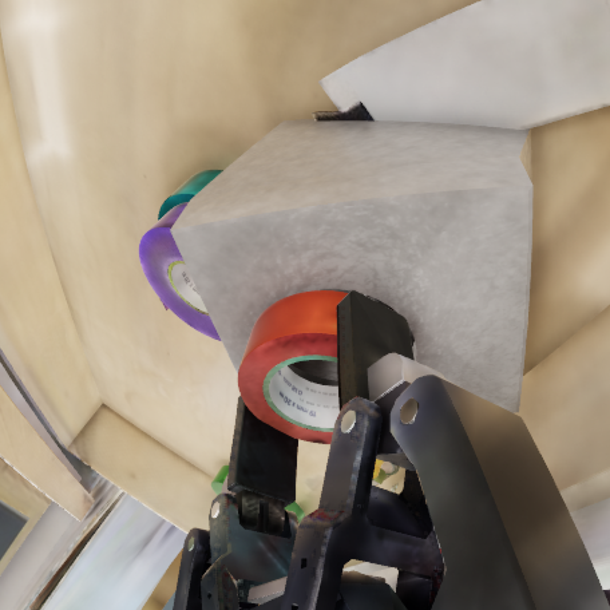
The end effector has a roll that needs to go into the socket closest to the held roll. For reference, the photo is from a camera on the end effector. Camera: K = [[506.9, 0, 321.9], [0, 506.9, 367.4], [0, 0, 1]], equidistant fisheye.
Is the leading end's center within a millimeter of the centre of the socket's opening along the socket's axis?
yes
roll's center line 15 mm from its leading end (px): [323, 387]
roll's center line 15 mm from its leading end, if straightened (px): [323, 387]
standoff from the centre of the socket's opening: 0.9 mm
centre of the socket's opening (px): [336, 353]
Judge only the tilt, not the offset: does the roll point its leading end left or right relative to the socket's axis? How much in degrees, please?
left, 0.5°
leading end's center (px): [329, 352]
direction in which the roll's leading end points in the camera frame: [0.12, -0.73, 0.67]
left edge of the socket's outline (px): [255, 340]
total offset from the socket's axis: 2.4 mm
